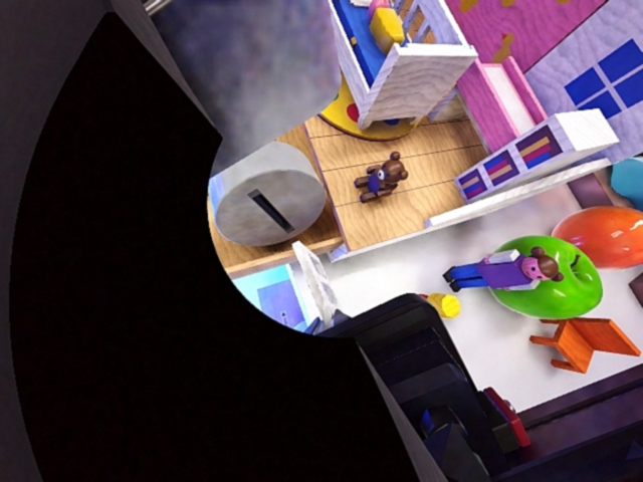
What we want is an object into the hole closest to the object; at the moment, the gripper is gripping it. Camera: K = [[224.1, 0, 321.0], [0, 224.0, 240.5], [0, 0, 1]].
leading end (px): (306, 251)
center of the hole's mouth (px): (275, 214)
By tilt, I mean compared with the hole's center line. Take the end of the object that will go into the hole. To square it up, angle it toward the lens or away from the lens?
Away from the lens
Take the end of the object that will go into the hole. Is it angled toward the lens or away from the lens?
Toward the lens
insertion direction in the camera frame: [-0.38, -0.81, 0.46]
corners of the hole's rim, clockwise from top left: (252, 198), (260, 193), (292, 227), (285, 230)
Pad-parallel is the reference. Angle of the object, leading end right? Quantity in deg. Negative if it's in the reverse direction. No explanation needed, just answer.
0
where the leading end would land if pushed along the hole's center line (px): (294, 223)
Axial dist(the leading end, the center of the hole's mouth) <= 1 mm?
no
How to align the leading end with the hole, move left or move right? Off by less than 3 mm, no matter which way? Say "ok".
left
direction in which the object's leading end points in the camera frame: [-0.40, -0.83, 0.38]
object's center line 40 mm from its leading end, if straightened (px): (329, 306)
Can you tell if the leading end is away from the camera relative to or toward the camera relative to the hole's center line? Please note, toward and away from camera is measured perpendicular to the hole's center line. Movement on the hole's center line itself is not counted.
away
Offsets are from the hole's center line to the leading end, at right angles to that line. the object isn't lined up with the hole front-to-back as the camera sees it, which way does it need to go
forward, toward the camera
